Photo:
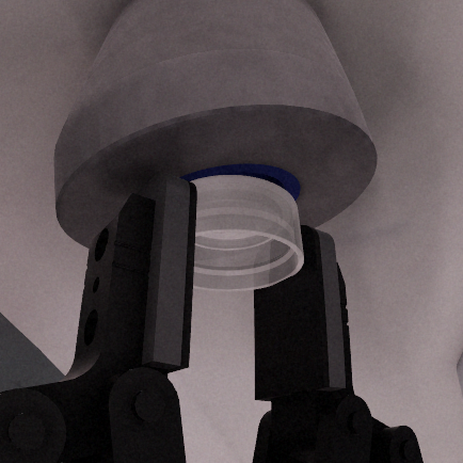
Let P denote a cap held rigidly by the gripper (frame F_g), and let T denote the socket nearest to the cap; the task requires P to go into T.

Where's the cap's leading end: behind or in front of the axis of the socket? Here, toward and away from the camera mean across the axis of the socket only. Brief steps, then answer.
Leading end at [228, 212], socket at [220, 206]
Gap along the axis ≈ 5.1 mm
Pushed straight in, it lands at [224, 192]
Its miss has a component of 12.9 px toward the viewer
Scale that way ≈ 1.8 px/mm
Offset = 12.9 / 1.8 = 7.2 mm
Answer: In front

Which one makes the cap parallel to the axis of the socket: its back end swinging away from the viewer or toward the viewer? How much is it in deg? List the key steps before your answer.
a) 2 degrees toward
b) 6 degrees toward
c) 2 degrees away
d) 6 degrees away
Leading end at [228, 212]
10 mm back along its center line: [228, 252]
If it were straight, that would be at [236, 253]
The difference has a component of 1.7 px toward the viewer
At about 1.49 px/mm, that's 1.7 / 1.49 = 1.1 mm
Its back end leans asin(1.1 / 10) = 6° that way, so its leading end points away from the viewer
Answer: d

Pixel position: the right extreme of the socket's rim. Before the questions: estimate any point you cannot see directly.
[286, 193]

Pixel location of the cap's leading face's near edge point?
[222, 173]

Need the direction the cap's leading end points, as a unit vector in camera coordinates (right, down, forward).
[0.04, -0.89, 0.46]

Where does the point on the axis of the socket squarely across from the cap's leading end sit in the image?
[224, 224]
